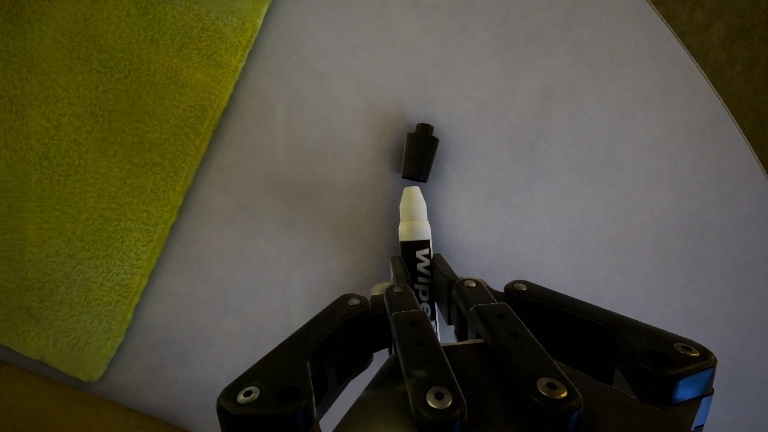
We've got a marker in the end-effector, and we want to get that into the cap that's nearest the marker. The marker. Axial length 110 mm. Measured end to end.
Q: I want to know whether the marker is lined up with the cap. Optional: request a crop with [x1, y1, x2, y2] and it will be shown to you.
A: [330, 160, 440, 270]
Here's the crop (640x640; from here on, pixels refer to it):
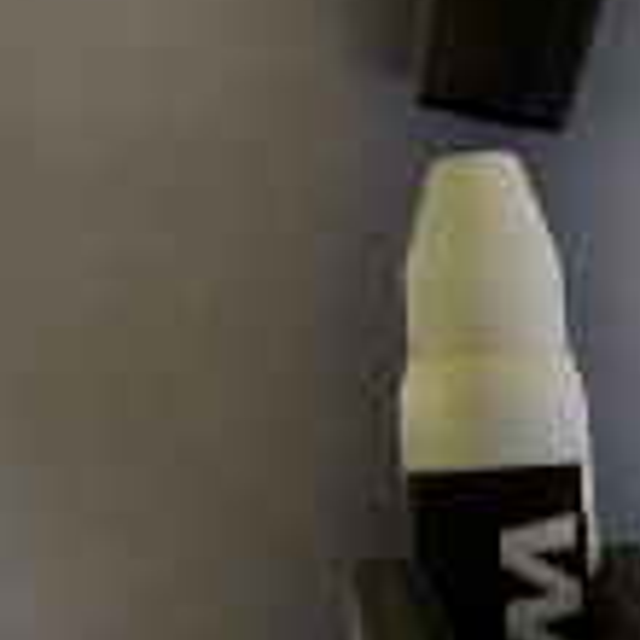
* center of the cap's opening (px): [491, 111]
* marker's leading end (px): [474, 160]
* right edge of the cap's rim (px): [566, 126]
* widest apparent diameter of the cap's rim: 153 px
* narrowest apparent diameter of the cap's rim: 19 px
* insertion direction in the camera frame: [0.20, -0.98, -0.02]
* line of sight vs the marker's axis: 81°
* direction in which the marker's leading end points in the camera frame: [-0.06, -1.00, 0.07]
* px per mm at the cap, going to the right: 10.5
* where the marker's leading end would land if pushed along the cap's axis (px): [485, 104]
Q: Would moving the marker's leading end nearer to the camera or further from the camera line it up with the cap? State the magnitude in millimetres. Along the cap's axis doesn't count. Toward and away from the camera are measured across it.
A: Hard to tell from this view: somewhere between 5 mm nearer and 14 mm further. A closer look or another angle would help.
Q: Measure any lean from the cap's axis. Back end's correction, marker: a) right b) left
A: b
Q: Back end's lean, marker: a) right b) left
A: a
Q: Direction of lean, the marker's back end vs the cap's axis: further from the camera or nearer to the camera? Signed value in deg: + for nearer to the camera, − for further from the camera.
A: 4
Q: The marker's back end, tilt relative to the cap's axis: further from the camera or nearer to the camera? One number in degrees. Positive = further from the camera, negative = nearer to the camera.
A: -4
